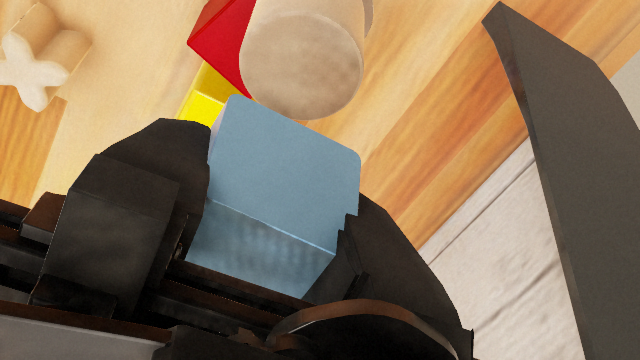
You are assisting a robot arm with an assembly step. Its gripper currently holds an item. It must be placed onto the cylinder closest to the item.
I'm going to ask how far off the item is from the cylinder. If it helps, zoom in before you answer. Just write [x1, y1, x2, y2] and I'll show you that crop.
[140, 0, 500, 360]
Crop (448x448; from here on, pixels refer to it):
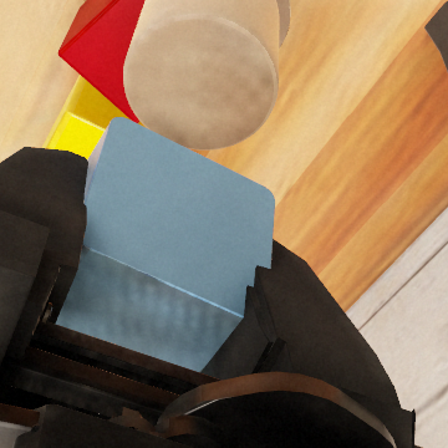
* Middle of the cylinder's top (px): (199, 88)
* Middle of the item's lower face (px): (158, 206)
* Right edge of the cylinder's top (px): (275, 104)
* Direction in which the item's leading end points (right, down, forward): [0.09, -0.70, 0.71]
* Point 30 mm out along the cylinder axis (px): (182, 186)
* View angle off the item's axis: 45 deg
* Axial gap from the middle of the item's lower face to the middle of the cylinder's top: 19 mm
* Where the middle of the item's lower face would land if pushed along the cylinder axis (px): (171, 145)
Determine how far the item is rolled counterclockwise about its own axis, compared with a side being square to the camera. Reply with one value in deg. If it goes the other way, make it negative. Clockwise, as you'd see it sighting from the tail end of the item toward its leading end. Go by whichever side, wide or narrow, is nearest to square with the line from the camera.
-17
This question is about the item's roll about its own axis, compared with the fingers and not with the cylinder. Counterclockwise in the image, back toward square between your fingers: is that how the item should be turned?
Yes
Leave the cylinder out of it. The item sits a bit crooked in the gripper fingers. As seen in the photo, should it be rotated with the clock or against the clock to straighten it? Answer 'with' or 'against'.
against
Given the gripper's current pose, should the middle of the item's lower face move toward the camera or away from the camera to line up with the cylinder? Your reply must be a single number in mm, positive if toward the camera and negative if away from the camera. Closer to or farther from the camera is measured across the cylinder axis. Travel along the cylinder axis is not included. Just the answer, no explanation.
+14
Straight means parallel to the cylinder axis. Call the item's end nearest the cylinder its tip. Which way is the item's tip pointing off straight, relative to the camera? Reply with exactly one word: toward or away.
toward
